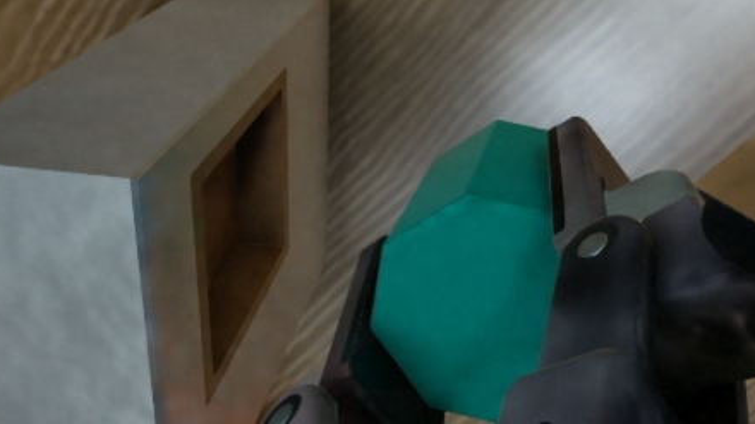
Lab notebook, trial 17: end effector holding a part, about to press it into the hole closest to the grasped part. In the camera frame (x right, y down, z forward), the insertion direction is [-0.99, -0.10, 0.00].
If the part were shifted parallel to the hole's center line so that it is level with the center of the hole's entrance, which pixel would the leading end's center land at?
(224, 216)
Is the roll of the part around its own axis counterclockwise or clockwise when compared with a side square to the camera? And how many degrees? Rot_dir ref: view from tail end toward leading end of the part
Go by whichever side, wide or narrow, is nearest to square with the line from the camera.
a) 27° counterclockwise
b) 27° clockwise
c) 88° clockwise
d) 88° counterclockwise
a
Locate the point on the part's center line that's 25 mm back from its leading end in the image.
(542, 266)
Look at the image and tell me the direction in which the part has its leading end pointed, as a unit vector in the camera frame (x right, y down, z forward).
[-0.98, -0.21, 0.06]
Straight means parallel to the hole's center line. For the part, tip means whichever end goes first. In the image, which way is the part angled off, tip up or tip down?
Tip up
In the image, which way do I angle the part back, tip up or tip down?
Tip down
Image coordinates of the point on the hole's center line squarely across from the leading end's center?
(412, 237)
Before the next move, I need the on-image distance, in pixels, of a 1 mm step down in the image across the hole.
5.1
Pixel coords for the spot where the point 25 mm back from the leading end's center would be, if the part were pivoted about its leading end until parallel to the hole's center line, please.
(544, 249)
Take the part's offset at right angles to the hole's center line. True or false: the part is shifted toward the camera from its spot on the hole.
True
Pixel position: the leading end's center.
(405, 235)
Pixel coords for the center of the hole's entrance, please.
(250, 220)
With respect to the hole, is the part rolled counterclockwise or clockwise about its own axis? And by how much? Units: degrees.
clockwise, 6°
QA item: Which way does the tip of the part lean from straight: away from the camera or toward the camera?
The tip leans 2° away from the camera.
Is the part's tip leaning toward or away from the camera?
It's leaning away from the camera.
